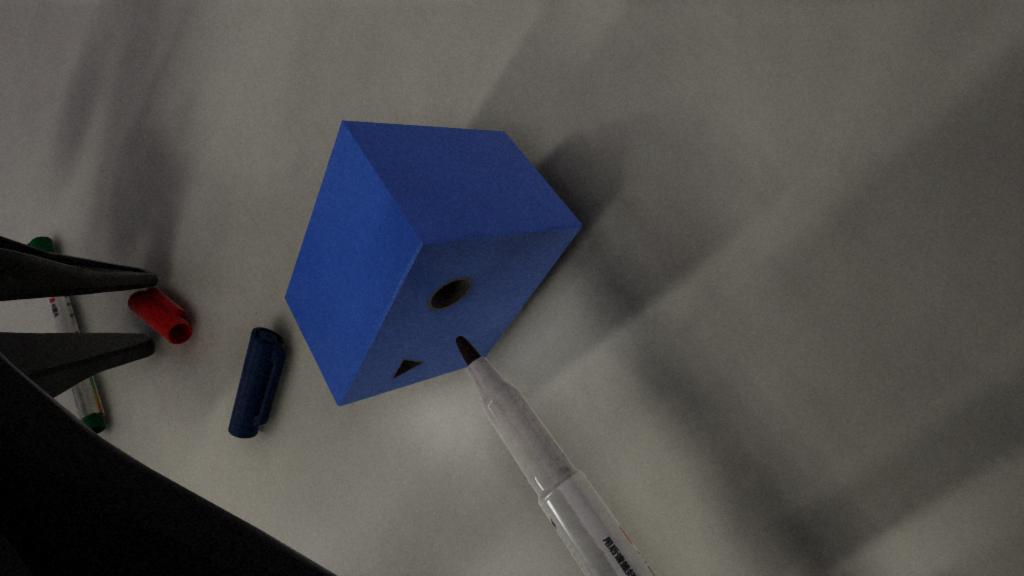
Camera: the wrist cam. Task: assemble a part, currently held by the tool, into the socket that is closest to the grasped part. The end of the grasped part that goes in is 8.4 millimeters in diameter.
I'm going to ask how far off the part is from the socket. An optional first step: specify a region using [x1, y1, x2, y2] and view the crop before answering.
[340, 240, 560, 460]
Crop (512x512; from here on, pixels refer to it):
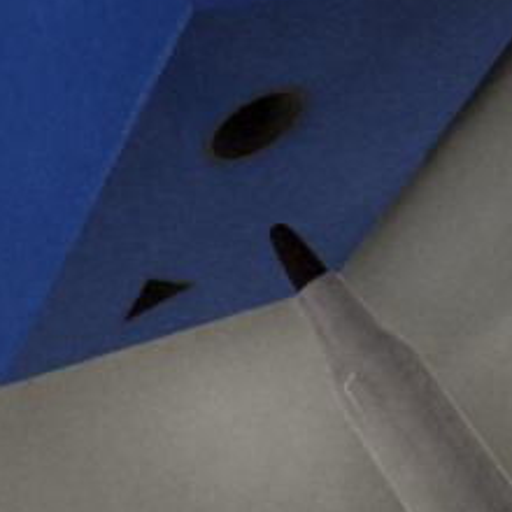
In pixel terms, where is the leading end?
(274, 225)
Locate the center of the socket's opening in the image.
(256, 126)
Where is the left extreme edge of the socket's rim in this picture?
(213, 153)
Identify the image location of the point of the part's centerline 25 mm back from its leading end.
(432, 457)
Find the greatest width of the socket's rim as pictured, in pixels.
101 px
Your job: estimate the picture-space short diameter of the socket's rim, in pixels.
45 px
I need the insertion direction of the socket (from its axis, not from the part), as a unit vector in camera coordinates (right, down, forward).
[-0.53, -0.75, 0.40]
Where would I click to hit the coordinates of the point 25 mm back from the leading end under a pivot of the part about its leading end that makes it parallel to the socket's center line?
(423, 461)
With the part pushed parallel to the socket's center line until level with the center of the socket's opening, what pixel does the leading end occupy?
(236, 166)
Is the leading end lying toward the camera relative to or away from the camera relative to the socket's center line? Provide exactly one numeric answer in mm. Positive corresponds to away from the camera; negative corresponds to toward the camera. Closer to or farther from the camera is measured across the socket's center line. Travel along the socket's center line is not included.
+5
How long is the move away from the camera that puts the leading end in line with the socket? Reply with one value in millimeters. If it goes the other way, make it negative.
-5
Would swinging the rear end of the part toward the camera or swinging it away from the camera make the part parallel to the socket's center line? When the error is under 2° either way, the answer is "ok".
Toward
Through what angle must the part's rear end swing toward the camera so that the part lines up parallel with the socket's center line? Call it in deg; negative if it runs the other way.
+4
